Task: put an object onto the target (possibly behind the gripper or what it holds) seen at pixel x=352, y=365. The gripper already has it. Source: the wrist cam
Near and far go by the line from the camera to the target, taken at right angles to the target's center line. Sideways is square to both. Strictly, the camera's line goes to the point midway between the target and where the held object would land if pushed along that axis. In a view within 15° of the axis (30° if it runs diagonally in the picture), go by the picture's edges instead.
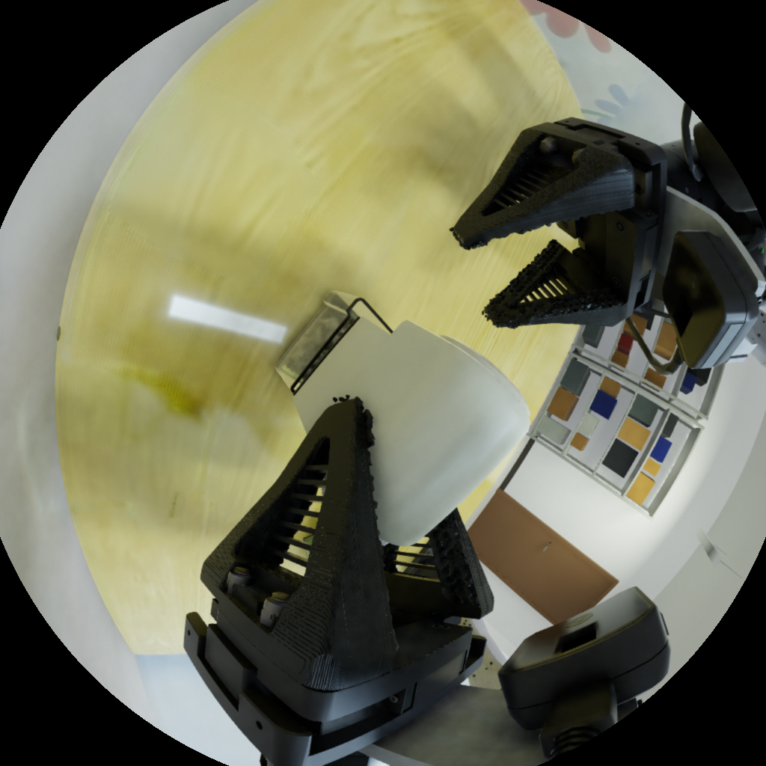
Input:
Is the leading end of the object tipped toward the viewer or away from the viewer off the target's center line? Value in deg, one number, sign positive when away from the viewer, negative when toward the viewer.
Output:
6
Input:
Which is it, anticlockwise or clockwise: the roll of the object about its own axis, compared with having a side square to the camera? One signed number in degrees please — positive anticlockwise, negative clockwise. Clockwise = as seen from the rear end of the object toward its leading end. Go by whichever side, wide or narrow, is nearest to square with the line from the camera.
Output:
10
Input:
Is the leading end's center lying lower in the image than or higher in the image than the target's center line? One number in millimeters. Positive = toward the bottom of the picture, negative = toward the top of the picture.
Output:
4.1
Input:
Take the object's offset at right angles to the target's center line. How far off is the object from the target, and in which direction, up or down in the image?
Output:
4.1 mm down
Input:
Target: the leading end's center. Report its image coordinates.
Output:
[359, 381]
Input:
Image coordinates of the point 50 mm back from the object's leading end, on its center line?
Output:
[412, 443]
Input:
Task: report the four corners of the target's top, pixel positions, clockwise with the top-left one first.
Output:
[361, 294], [408, 348], [346, 424], [284, 388]
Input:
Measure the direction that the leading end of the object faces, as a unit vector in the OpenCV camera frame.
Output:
[-0.45, -0.45, 0.77]
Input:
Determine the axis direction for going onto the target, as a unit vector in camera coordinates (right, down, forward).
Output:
[-0.57, -0.43, 0.70]
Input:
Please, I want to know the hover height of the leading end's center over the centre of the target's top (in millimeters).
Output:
8.8 mm
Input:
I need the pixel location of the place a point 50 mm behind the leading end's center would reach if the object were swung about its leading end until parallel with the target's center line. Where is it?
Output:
[426, 438]
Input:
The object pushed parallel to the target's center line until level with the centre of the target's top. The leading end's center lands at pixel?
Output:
[350, 374]
